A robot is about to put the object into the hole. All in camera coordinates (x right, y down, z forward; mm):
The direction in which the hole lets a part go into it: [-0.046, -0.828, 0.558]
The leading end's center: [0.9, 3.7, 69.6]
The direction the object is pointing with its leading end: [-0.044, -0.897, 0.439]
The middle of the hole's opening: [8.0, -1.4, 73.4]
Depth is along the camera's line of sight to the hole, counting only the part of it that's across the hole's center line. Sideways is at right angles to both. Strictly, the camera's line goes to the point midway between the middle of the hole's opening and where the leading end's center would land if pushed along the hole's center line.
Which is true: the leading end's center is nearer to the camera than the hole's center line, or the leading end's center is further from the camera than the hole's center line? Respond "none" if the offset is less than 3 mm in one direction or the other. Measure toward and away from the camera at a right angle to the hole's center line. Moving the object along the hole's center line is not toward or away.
none
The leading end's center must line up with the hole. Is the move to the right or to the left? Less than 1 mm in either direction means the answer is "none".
Right
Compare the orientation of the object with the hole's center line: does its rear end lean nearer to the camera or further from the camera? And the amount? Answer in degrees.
8° further
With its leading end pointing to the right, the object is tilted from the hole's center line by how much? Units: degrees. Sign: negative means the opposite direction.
+1
